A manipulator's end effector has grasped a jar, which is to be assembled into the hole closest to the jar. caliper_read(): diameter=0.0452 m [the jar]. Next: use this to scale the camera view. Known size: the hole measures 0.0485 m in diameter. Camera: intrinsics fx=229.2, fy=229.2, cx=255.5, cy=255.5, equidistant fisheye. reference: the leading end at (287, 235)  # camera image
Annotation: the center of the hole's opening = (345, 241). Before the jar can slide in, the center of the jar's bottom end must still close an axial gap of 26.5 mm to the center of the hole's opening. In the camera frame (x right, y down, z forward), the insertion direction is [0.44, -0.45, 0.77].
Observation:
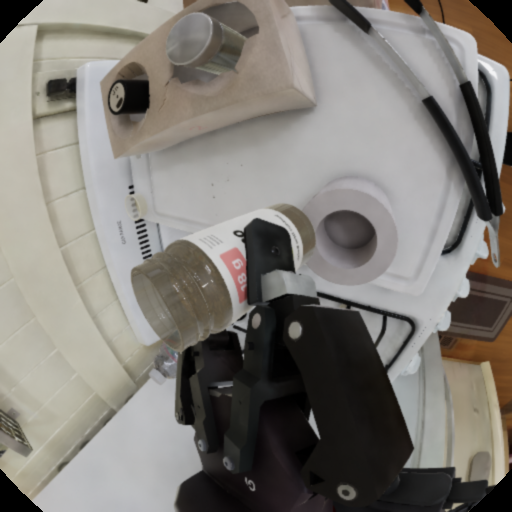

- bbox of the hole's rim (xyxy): [315, 210, 377, 268]
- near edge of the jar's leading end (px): (299, 207)
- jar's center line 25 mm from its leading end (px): (265, 247)
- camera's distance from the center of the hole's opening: 17.7 cm
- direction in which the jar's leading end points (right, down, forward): [0.61, -0.36, 0.70]
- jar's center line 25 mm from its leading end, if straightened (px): (273, 251)
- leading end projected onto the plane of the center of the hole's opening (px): (298, 222)
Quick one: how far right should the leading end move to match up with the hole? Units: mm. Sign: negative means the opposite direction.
39.0
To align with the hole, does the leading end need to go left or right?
right
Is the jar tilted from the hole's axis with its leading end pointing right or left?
right
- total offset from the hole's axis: 39.5 mm
